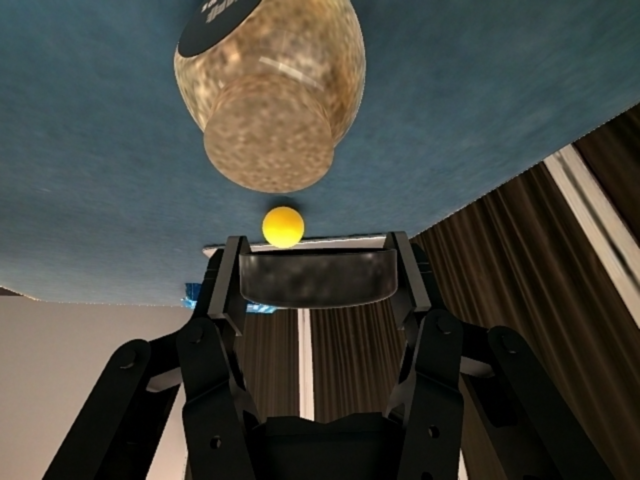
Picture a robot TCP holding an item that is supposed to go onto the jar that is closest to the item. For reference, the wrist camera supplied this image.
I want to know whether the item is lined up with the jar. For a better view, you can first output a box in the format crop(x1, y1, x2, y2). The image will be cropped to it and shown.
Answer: crop(170, 10, 530, 370)
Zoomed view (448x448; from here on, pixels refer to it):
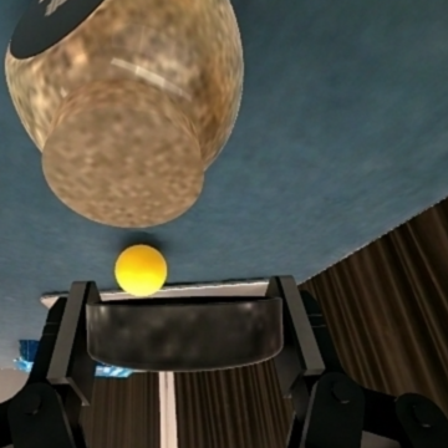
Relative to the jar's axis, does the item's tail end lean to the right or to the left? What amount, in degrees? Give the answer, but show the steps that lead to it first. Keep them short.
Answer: Leading end at [184, 299]
10 mm back along its center line: [185, 328]
If it were straight, that would be at [185, 327]
The difference has a component of 0.5 px to the right
At about 2.94 px/mm, that's 0.5 / 2.94 = 0.2 mm
Its tail end leans asin(0.2 / 10) = 1° that way, so its leading end points to the left
So: 1 degree right
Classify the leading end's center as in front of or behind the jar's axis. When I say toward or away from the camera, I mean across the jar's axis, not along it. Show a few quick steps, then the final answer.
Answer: Leading end at [184, 299], jar at [126, 181]
Gap along the axis ≈ 38.4 mm
Pushed straight on, it lands at [179, 210]
Its miss has a component of 28.6 px away from the viewer
Scale that way ≈ 1.85 px/mm
Offset = 28.6 / 1.85 = 15.5 mm
So: behind
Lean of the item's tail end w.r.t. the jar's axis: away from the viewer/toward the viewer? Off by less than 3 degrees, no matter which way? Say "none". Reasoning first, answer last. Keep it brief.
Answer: If it were straight, the item would be seen about 67° from end-on
It's seen about 92° from end-on
Its tail end leans 92 - 67 = 25° away from the viewer, so its leading end points toward the viewer
So: away
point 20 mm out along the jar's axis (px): [124, 228]
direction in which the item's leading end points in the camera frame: [-0.03, -1.00, 0.00]
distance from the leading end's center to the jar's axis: 24.9 mm
